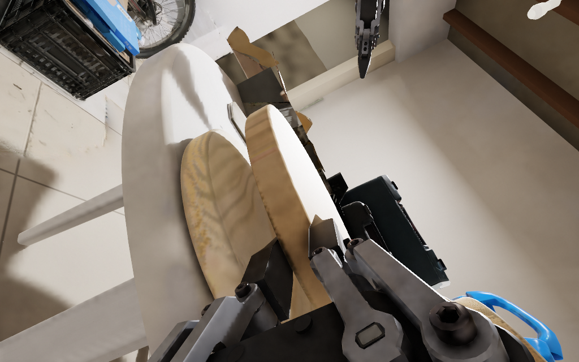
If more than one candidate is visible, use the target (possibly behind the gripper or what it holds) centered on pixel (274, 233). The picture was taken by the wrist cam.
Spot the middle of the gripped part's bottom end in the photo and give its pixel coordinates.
(309, 221)

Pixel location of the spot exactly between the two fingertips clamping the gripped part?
(302, 225)

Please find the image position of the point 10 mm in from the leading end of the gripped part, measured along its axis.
(319, 217)

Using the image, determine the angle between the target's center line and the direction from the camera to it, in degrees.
77

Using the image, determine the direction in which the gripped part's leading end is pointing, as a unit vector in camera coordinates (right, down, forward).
[-0.88, 0.44, 0.18]

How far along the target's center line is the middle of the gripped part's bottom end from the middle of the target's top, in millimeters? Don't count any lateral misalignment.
32.3 mm

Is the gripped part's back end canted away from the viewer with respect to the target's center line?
no

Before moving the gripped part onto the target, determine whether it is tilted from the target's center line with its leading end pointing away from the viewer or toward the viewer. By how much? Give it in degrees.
5° away

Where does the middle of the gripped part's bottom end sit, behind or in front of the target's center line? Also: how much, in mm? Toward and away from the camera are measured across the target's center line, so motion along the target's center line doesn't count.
Can't tell exactly from this view: probably between 4.0 mm in front and 13.0 mm behind. A closer look or another angle would help.

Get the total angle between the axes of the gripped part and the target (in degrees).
5
